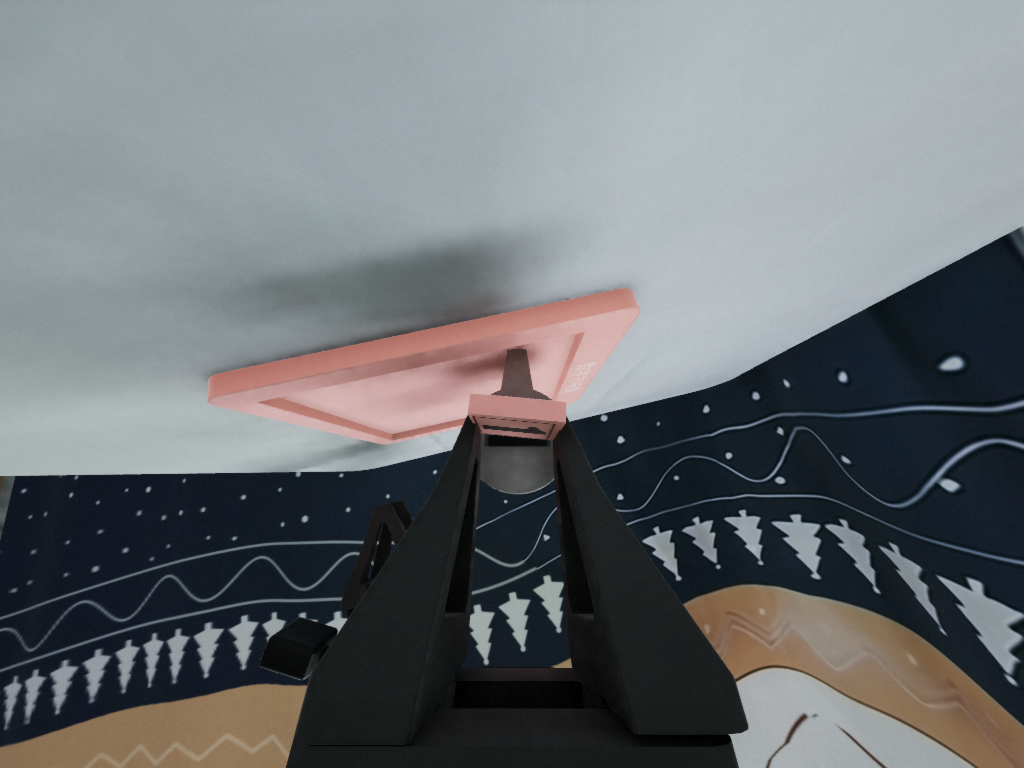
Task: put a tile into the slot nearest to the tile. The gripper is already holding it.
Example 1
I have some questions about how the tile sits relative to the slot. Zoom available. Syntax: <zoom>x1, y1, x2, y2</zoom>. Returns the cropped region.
<zoom>450, 360, 590, 500</zoom>
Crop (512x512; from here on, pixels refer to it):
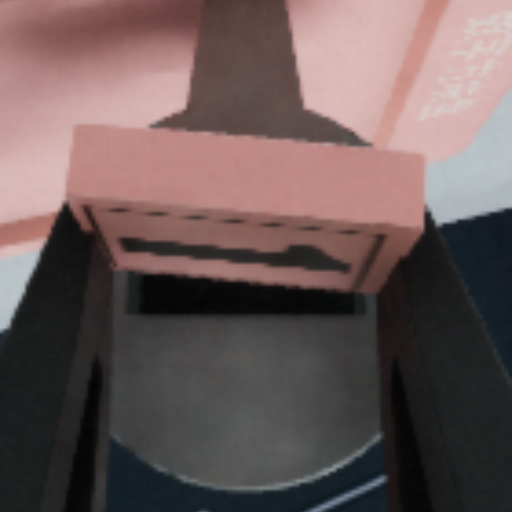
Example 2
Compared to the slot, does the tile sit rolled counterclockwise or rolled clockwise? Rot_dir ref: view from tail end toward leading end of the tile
clockwise
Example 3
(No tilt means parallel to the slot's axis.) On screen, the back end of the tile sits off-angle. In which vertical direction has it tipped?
Up
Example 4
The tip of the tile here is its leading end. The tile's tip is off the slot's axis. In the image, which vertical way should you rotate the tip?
Up
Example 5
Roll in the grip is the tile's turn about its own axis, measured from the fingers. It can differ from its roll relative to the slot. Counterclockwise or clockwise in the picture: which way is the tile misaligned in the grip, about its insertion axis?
clockwise
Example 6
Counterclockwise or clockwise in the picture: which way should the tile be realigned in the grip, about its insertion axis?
counterclockwise
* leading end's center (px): (244, 251)
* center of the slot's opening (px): (245, 285)
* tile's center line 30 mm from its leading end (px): (245, 173)
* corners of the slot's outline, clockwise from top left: (127, 255), (364, 255), (366, 315), (125, 315)
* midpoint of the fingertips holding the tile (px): (243, 215)
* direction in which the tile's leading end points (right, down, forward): [0.01, 0.35, 0.94]
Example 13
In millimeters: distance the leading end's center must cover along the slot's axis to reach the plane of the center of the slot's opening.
Can't tell exactly from nearly end-on: about 17 to 33 mm. A look from the side would help.
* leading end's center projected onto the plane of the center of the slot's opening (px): (247, 282)
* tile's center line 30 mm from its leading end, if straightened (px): (239, 197)
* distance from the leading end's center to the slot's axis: 0 mm
